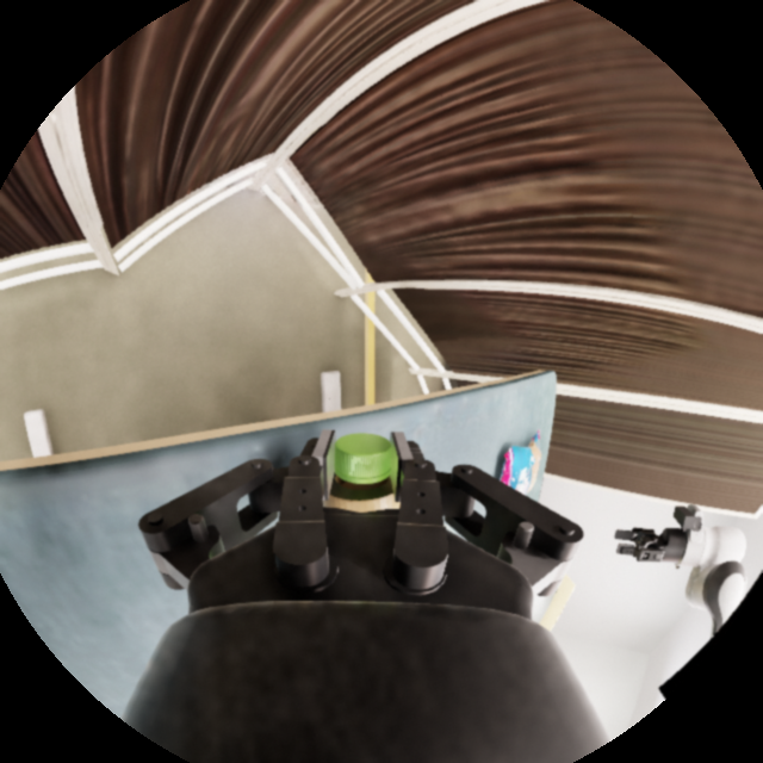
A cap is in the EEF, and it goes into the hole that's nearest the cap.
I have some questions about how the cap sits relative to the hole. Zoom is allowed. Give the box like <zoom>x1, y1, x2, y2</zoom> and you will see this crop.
<zoom>300, 420, 420, 540</zoom>
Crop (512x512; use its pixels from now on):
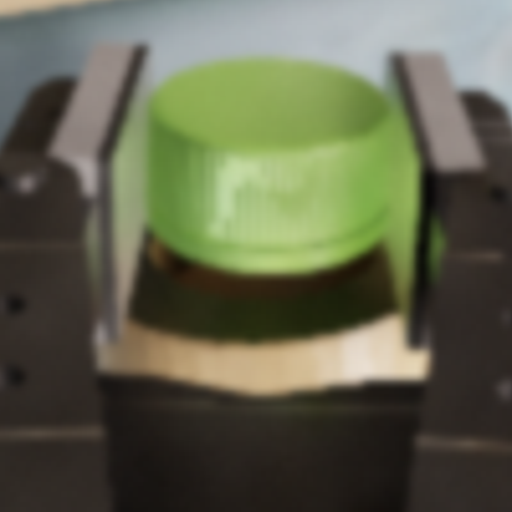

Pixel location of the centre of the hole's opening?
(269, 238)

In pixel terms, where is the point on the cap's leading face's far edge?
(264, 160)

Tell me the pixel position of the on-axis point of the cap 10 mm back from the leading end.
(269, 141)

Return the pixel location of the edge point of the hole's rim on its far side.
(265, 186)

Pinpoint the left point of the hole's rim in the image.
(150, 245)

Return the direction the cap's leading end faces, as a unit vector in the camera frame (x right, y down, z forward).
[-0.04, 0.98, 0.19]

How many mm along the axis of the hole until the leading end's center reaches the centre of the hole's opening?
6.3 mm

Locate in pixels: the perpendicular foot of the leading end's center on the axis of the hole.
(266, 195)

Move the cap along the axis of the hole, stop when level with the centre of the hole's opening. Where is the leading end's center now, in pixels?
(271, 255)

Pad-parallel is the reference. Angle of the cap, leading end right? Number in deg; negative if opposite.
0.2

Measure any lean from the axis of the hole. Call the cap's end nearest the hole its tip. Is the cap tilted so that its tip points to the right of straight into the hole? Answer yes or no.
no

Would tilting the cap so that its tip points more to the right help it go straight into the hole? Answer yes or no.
yes

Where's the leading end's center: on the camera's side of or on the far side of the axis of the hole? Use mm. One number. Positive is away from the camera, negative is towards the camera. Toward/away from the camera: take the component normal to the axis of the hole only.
-4.7

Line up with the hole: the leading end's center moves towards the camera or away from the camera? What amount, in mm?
4.7 mm away
